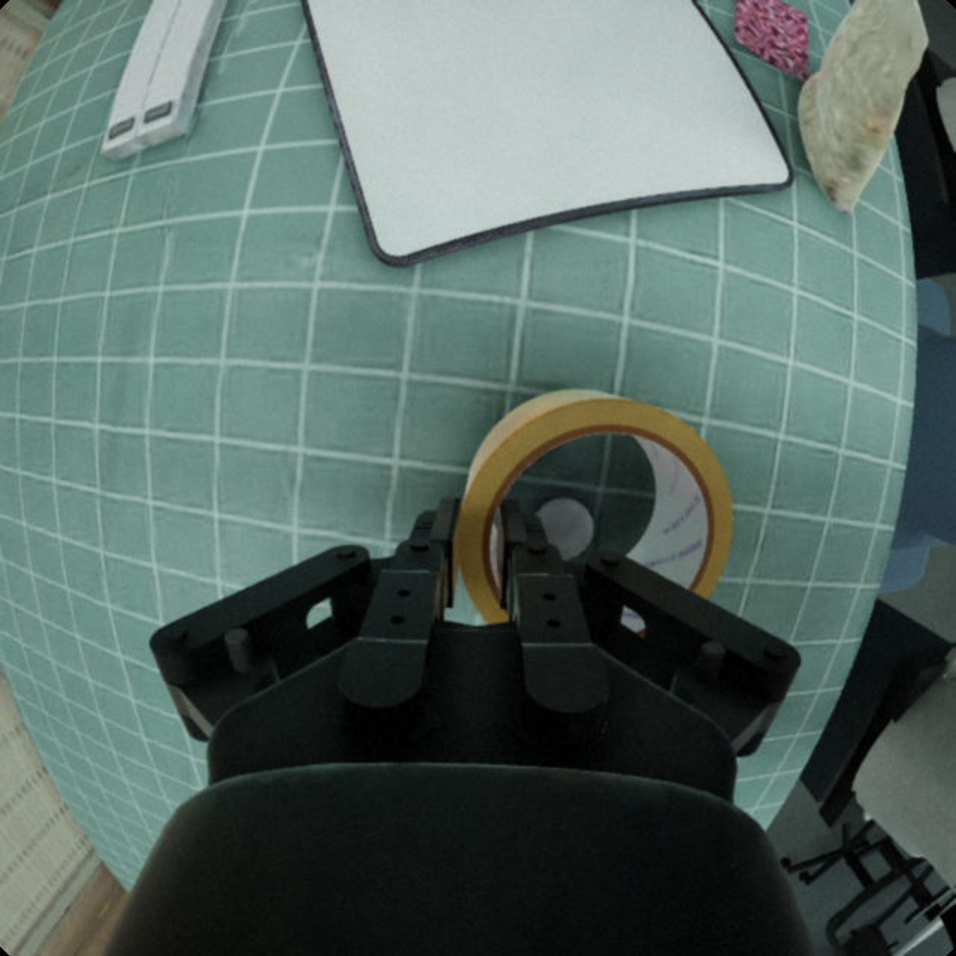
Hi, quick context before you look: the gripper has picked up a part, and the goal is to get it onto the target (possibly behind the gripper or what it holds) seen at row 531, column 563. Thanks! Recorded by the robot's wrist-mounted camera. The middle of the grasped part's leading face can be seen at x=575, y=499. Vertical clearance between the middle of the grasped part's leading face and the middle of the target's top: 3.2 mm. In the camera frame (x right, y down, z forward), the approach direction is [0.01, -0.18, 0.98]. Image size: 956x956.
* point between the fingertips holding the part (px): x=479, y=532
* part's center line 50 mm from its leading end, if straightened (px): x=605, y=533
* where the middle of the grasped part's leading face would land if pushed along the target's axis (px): x=574, y=497

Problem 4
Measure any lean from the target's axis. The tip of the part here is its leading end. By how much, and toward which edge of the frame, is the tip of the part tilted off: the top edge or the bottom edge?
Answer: 4° toward the top edge

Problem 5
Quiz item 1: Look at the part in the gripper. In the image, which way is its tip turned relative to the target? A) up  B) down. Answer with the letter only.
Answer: A

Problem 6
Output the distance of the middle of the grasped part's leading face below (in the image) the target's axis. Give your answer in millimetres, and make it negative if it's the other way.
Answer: -15.3

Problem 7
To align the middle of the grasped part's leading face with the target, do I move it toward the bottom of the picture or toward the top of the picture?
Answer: down

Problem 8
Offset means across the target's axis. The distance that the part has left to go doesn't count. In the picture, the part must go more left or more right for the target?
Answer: More left

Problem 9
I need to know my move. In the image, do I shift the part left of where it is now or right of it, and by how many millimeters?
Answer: Left of it, 4.2 mm
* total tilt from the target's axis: 4°
